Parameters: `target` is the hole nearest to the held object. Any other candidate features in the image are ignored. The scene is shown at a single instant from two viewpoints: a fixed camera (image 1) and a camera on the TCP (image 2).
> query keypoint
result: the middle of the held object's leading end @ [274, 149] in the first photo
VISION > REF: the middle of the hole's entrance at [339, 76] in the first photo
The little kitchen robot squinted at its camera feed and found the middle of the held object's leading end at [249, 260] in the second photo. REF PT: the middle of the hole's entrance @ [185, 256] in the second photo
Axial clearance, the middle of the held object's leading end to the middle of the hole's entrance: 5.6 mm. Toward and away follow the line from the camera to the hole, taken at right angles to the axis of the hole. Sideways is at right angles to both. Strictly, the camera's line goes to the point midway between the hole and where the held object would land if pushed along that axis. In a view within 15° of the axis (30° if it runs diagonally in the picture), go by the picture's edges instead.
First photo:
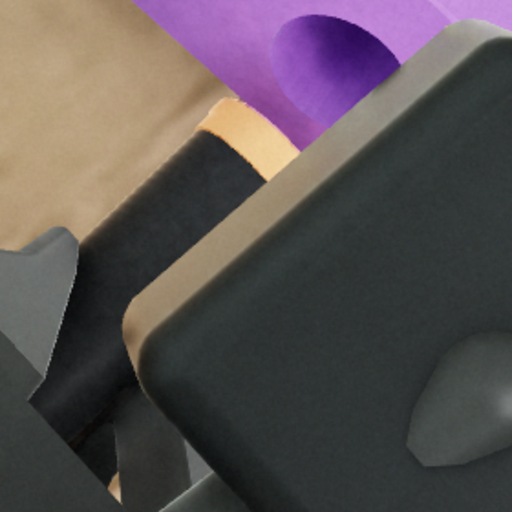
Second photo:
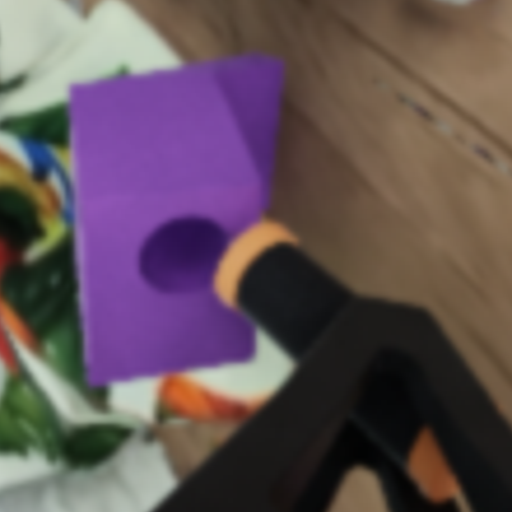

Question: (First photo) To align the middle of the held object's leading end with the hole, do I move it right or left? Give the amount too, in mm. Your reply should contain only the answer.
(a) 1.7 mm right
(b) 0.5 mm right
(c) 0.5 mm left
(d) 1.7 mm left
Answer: a
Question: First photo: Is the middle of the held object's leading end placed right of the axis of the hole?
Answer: No
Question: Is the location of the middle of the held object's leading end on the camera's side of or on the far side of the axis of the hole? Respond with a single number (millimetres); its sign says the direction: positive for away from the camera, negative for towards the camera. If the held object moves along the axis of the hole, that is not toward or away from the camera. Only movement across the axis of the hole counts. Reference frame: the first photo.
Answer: 12.4
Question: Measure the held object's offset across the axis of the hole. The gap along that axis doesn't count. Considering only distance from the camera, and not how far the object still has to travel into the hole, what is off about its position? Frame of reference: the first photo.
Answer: It is too far from the camera
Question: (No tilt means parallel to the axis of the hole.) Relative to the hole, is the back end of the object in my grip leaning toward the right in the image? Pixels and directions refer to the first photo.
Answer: No
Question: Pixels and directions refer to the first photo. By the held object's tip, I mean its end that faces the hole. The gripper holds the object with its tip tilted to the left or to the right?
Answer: The tip is tilted to the right.
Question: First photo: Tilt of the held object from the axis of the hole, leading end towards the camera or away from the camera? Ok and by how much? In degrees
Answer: Towards, 26°
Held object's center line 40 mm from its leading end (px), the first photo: [52, 362]
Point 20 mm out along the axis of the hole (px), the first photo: [273, 177]
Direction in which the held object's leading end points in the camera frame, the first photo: [0.70, -0.67, 0.23]
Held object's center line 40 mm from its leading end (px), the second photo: [393, 387]
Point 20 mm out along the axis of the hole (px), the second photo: [202, 319]
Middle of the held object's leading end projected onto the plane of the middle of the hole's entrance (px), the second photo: [243, 244]
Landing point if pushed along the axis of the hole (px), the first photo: [293, 122]
